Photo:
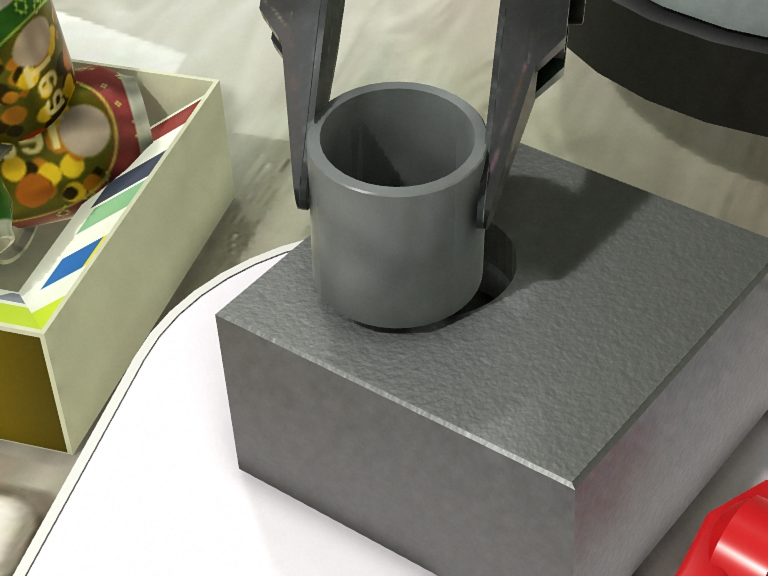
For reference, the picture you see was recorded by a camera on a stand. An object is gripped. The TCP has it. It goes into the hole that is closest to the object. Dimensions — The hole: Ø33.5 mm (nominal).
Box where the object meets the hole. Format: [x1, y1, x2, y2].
[240, 70, 620, 450]
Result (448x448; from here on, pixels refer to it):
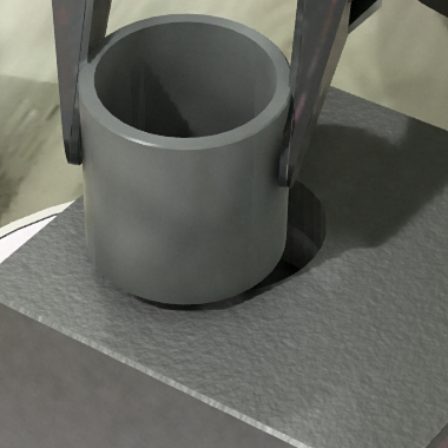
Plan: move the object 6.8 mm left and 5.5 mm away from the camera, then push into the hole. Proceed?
No. That move goes the wrong way. Tilt the object's upper end 2.8 degrees left and 3.5 degrees away from the camera, pivoting on its lower end. Shift the object 6.8 mm right and 5.5 mm away from the camera. Then slide it straight in.
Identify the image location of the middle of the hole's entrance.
[226, 225]
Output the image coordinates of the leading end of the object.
[185, 234]
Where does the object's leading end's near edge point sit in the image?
[188, 305]
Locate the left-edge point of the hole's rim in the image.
[125, 231]
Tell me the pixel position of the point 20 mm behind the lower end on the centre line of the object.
[185, 142]
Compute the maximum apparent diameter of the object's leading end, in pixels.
200
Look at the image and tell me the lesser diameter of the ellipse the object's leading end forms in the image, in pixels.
137
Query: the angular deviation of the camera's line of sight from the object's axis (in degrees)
46.7
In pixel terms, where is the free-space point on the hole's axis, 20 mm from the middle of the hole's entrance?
[221, 130]
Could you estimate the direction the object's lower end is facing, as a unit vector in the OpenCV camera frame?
[0.01, 0.72, 0.69]
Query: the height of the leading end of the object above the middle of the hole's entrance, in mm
3.2
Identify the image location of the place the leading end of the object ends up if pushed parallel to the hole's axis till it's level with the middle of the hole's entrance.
[186, 249]
